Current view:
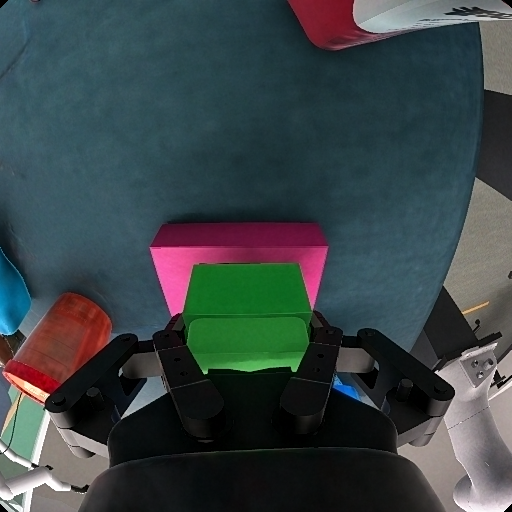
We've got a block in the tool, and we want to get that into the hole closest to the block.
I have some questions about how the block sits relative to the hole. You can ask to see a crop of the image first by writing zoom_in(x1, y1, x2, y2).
zoom_in(140, 150, 430, 440)
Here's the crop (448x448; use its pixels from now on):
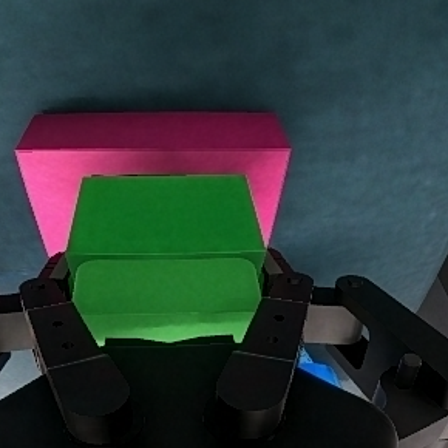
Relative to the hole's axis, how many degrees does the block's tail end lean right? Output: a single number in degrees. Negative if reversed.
1.0
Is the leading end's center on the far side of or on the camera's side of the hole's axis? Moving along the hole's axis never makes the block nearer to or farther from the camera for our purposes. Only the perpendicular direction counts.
camera's side
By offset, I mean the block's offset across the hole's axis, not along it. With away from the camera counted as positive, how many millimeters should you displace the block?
21.8 mm
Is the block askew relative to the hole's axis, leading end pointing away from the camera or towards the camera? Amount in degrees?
towards, 0.2 degrees
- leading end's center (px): (164, 231)
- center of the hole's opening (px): (165, 226)
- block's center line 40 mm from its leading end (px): (166, 313)
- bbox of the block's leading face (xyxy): [81, 174, 246, 274]
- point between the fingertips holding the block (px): (165, 263)
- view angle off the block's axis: 47.7 degrees
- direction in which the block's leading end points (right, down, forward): [-0.04, -0.61, 0.79]
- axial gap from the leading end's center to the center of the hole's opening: 24.0 mm
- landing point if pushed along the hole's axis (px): (165, 194)
